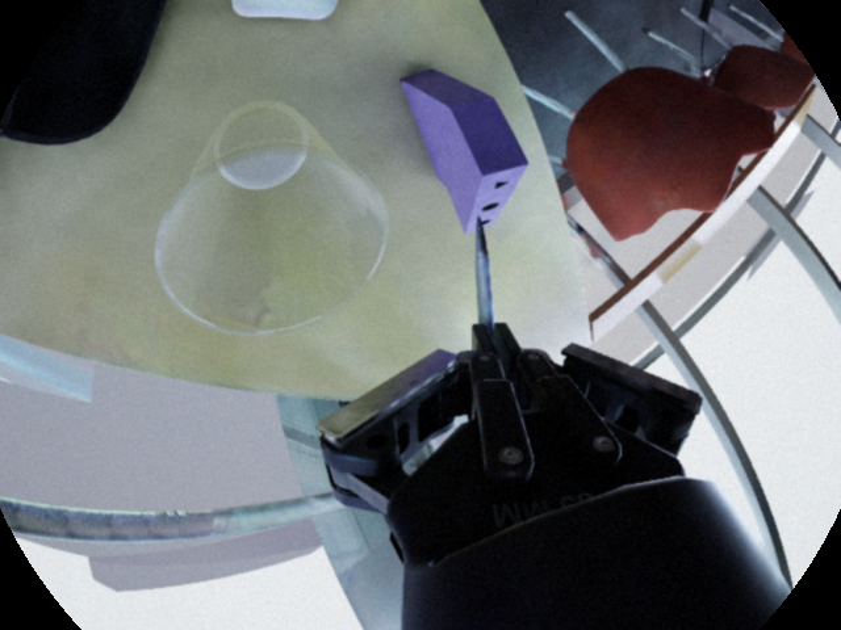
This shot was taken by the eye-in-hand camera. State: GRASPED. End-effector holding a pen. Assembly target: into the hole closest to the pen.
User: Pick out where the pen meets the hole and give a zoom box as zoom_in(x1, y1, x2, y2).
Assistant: zoom_in(410, 190, 550, 330)
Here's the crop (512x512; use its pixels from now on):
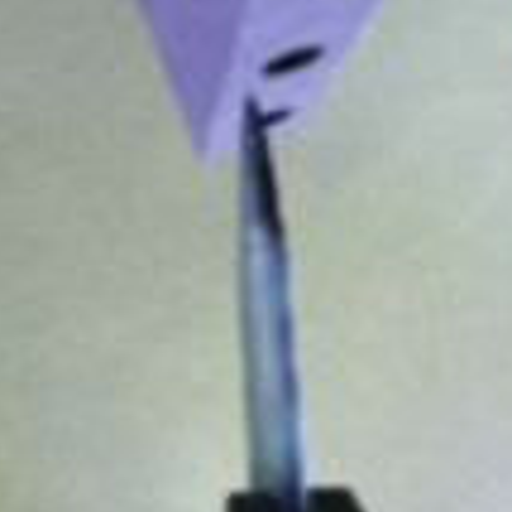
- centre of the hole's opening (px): (293, 61)
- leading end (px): (248, 91)
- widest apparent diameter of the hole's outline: 66 px
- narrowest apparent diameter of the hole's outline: 17 px
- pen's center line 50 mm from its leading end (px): (271, 379)
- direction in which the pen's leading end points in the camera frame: [-0.01, -0.98, 0.21]
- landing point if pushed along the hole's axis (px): (242, 76)
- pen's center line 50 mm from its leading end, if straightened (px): (354, 374)

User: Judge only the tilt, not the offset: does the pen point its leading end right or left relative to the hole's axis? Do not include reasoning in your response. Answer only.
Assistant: right

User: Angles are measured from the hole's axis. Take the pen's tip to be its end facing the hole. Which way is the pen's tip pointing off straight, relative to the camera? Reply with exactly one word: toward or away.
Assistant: away

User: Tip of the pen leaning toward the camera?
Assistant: No

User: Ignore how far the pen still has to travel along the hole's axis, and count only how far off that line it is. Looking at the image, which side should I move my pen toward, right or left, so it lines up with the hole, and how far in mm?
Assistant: Right, 9 mm

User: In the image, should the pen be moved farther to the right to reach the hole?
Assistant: Yes
